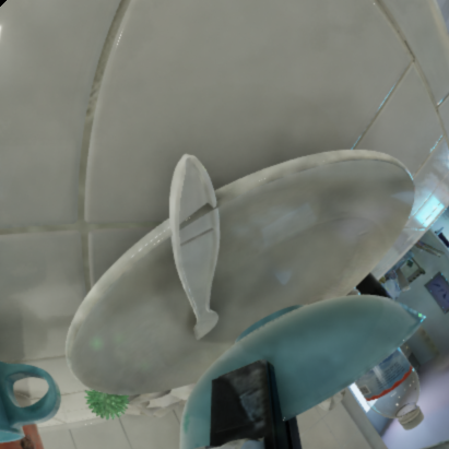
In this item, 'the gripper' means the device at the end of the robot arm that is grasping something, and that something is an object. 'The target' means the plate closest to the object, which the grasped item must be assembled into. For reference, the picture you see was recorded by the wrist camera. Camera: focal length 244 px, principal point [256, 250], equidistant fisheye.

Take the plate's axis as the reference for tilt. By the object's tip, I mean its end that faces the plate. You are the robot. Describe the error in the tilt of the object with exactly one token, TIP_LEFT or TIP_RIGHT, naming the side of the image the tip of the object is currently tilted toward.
TIP_RIGHT
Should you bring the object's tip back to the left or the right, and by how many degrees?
The left, 2°
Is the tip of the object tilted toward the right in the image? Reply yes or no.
yes
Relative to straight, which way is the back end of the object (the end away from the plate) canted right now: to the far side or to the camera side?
Camera side
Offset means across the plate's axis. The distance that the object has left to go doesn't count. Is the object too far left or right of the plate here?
left
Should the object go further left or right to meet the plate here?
right
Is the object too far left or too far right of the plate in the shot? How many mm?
Left, 1.6 mm
